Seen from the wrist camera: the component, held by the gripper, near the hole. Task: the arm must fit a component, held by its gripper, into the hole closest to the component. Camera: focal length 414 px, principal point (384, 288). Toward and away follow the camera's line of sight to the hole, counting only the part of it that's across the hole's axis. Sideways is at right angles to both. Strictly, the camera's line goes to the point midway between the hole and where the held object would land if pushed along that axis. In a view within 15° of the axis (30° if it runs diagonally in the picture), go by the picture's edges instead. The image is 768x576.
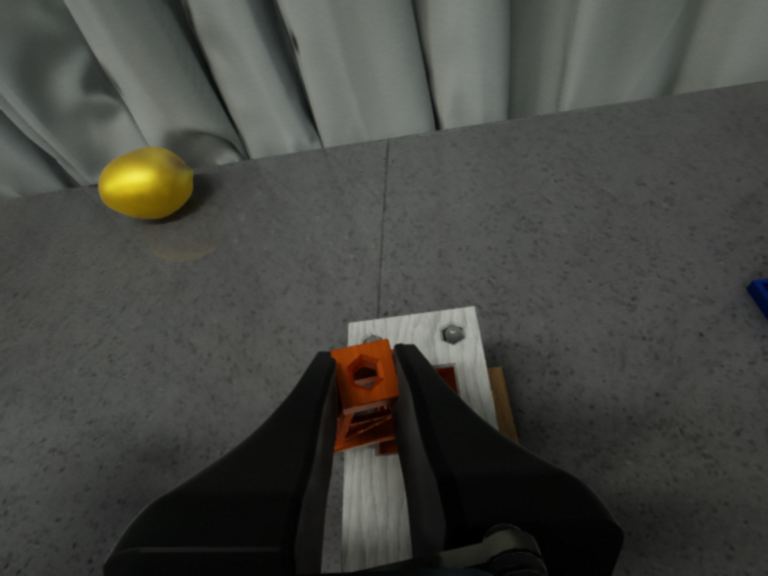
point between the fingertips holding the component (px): (366, 368)
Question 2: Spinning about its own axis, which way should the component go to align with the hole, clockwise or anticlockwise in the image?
It should go clockwise.
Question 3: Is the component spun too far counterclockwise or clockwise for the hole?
Counterclockwise
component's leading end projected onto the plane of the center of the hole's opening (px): (370, 410)
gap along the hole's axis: 8 mm
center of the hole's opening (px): (417, 407)
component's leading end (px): (365, 402)
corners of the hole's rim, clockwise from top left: (375, 373), (454, 363), (466, 447), (376, 454)
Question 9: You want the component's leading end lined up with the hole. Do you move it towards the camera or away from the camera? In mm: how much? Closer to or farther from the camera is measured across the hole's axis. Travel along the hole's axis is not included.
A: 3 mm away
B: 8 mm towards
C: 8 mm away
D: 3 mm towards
B
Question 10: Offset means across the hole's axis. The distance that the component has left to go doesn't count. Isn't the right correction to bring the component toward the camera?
Yes
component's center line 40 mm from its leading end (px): (365, 373)
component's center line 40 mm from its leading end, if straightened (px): (332, 350)
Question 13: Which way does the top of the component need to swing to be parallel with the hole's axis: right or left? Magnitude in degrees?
left, 8.2 deg
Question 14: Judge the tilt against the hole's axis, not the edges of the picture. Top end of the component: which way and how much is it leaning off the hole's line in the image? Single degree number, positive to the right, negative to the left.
8.2°
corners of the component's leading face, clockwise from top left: (317, 371), (394, 354), (414, 434), (331, 454)
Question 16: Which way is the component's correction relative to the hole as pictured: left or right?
Right
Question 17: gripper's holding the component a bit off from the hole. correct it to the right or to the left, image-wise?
to the right
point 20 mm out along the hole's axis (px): (409, 385)
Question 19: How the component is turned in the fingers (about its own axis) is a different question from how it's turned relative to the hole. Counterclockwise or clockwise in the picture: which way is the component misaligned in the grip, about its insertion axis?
counterclockwise
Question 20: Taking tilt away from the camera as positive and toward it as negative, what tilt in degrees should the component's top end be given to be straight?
+15.5°
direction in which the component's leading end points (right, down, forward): [-0.05, 0.45, 0.89]
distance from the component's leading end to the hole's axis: 18 mm
